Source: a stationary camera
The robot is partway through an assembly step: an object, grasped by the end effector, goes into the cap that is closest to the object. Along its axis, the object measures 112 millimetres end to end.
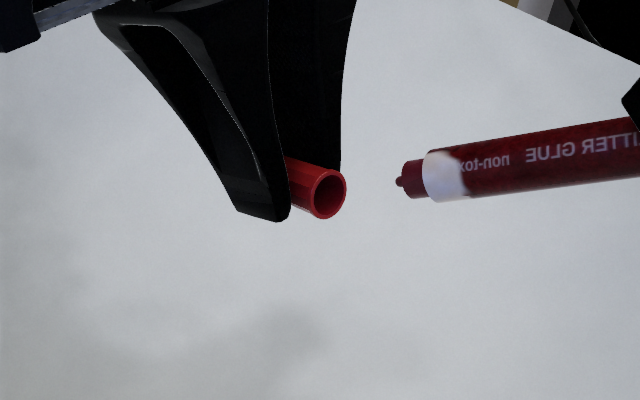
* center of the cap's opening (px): (328, 195)
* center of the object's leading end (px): (396, 182)
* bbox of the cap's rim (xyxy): [313, 175, 343, 215]
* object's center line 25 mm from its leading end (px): (475, 170)
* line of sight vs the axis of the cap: 47 degrees
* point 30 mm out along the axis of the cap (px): (407, 224)
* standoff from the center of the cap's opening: 20.4 mm
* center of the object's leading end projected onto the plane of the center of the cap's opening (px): (343, 164)
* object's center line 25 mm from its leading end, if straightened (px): (468, 206)

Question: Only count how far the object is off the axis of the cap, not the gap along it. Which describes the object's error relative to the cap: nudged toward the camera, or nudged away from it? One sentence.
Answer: It's nudged away from the camera.
